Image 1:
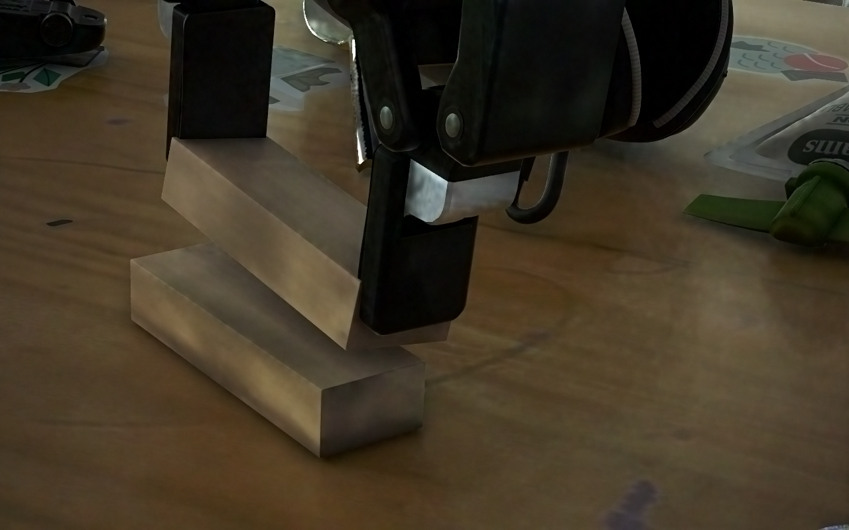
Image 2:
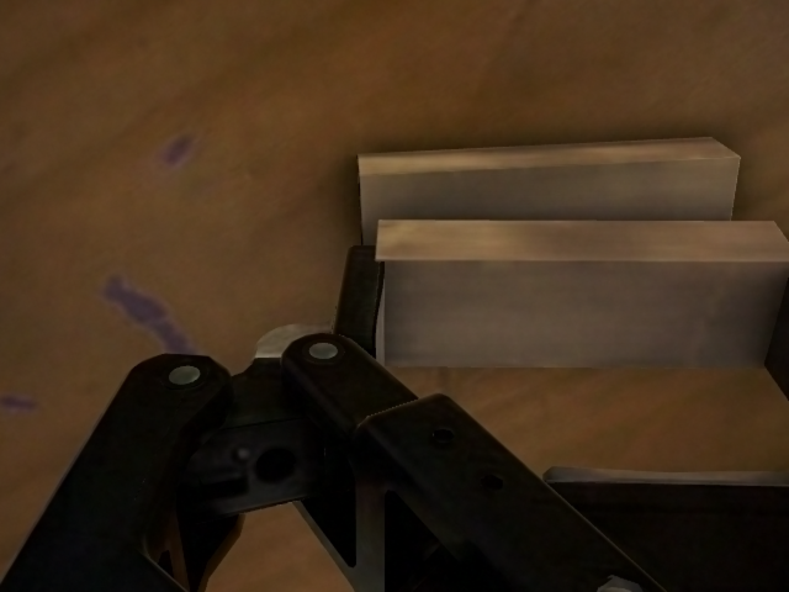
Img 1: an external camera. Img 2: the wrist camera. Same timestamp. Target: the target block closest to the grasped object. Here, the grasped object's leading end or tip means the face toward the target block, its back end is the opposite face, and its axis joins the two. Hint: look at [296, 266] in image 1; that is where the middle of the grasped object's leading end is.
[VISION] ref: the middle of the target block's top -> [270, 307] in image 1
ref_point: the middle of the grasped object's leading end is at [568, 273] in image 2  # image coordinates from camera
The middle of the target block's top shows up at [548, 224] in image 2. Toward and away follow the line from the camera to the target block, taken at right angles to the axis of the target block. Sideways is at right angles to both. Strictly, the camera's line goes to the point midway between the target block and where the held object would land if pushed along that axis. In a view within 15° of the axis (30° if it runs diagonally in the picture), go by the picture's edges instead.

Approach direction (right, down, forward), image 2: [-0.06, -0.44, 0.90]
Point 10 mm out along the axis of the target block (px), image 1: [270, 262]
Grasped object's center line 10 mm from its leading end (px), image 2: [576, 302]

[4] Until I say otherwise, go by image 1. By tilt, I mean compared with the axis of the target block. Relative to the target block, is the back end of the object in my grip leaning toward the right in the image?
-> Yes

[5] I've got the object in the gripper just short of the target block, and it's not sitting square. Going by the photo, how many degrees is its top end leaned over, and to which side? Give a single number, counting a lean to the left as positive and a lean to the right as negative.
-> -10°
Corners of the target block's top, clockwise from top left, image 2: [356, 173], [743, 154], [725, 271], [362, 291]

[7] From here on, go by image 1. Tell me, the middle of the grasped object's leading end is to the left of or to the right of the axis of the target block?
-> Right

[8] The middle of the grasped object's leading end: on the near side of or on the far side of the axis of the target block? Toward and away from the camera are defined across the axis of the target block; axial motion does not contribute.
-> Far side

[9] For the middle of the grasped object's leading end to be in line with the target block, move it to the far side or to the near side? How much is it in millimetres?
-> Near side, 7 mm

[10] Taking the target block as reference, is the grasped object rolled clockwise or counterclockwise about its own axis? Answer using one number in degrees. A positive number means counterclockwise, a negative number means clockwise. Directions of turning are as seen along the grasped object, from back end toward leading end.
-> -1
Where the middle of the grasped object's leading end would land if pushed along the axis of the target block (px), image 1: [296, 294]
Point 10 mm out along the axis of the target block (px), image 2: [560, 243]
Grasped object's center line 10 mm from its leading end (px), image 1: [305, 222]
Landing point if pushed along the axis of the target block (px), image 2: [560, 261]

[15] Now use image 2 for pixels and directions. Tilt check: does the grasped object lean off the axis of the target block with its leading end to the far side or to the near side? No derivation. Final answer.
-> Near side

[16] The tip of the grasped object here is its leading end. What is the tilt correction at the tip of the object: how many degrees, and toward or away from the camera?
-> 5° away from the camera

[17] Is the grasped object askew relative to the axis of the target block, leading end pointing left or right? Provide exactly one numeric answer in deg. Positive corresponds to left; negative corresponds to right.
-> -9
